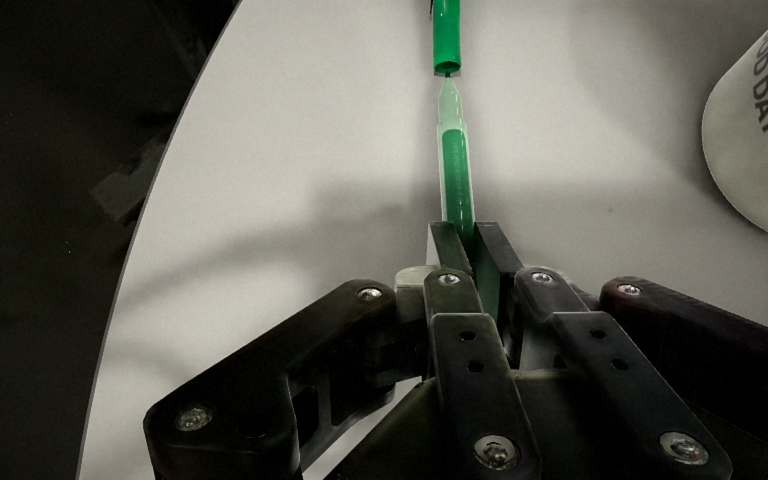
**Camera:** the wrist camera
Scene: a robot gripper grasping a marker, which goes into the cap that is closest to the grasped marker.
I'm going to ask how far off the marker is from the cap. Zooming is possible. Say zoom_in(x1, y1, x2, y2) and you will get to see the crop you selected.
zoom_in(400, 50, 500, 150)
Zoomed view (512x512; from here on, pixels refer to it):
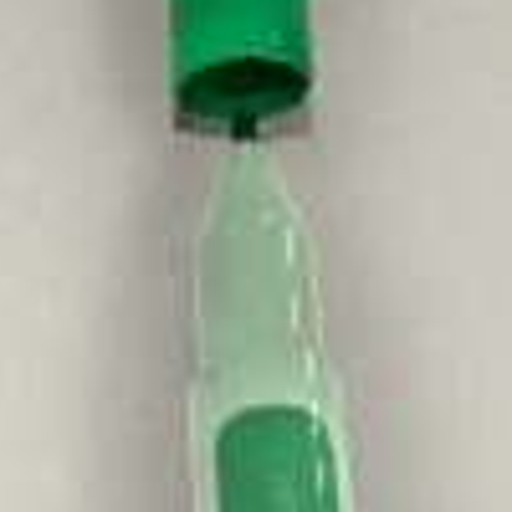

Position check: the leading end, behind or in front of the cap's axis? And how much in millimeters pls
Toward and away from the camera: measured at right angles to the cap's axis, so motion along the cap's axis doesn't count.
behind, 0.8 mm

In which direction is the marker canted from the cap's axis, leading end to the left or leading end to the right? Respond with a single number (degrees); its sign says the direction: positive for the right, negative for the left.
-1.1

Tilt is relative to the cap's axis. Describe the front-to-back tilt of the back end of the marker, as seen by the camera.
Leaning toward the camera

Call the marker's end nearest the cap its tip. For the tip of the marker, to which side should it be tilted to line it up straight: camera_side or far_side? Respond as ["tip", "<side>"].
["tip", "camera_side"]

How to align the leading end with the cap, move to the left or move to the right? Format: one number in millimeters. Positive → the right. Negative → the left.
0.1
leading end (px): (241, 98)
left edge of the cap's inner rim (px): (179, 94)
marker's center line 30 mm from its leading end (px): (268, 448)
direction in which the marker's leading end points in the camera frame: [-0.01, -0.91, 0.41]
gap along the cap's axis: 0.3 mm
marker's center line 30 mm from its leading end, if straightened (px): (262, 498)
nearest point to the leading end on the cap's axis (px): (242, 93)
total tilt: 13.9°
